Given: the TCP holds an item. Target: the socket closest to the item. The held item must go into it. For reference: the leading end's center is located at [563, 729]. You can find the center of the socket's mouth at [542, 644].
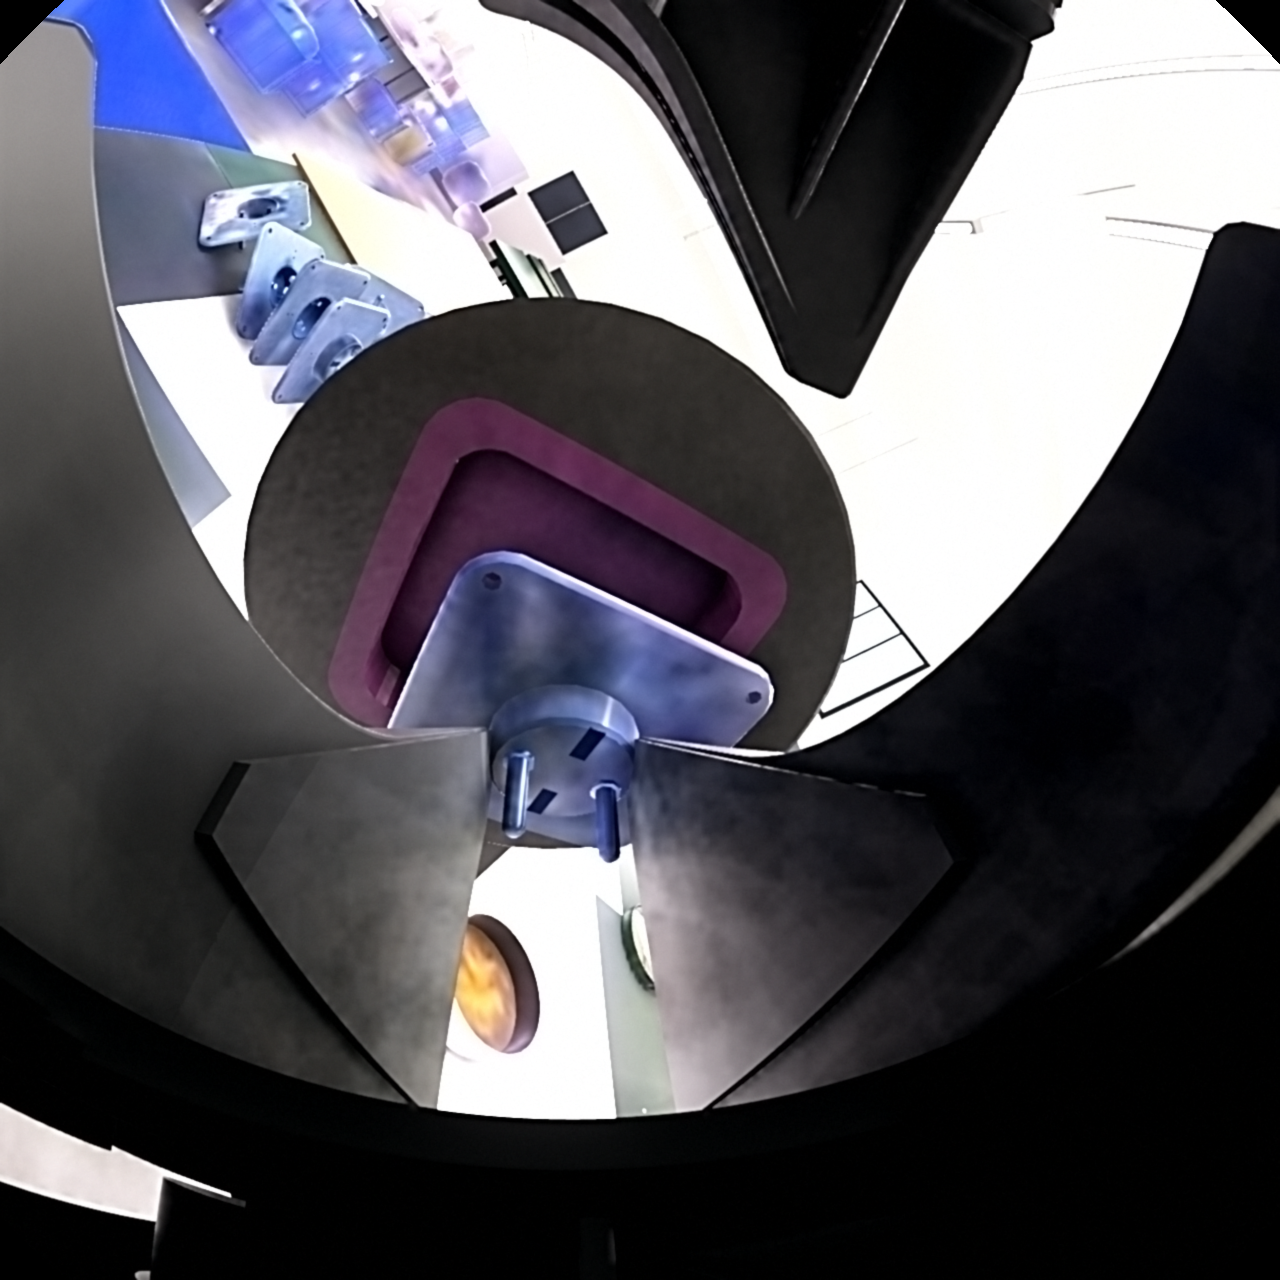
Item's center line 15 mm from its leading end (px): [563, 787]
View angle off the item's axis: 45.6°
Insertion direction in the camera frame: [-0.09, -0.52, 0.85]
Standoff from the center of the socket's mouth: 17 mm
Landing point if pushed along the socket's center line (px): [564, 682]
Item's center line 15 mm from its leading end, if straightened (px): [562, 782]
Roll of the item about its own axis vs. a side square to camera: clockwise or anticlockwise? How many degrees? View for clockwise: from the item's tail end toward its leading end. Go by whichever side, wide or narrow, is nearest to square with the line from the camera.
26.4° clockwise
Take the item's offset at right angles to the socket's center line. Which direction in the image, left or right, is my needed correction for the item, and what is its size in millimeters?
Left, 5 mm
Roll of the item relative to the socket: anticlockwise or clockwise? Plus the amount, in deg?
0.3° anticlockwise
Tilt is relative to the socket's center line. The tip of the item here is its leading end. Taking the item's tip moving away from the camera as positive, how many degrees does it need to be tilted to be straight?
5.5°
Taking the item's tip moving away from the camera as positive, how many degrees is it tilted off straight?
-5.5°
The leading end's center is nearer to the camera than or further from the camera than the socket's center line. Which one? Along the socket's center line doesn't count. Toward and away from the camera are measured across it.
Further
